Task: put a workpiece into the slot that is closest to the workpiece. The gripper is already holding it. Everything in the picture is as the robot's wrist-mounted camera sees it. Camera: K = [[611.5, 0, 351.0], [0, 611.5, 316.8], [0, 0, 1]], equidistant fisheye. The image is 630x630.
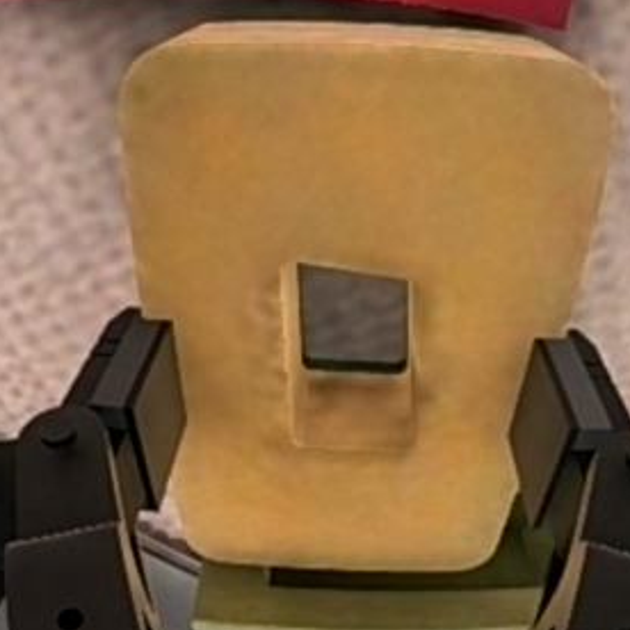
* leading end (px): (340, 524)
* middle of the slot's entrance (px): (415, 539)
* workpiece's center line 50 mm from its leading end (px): (348, 366)
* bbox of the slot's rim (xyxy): [262, 486, 566, 586]
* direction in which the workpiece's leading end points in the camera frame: [-0.05, 0.83, 0.55]
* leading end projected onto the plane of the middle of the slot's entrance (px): (339, 526)
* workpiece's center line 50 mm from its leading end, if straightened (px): (356, 368)

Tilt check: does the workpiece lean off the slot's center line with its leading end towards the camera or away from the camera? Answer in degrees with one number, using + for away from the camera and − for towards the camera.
0

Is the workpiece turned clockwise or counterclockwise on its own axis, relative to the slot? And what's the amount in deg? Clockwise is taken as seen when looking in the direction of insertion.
clockwise, 1°

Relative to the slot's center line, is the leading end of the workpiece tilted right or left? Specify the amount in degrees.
right, 2°
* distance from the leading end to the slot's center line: 0.019 m
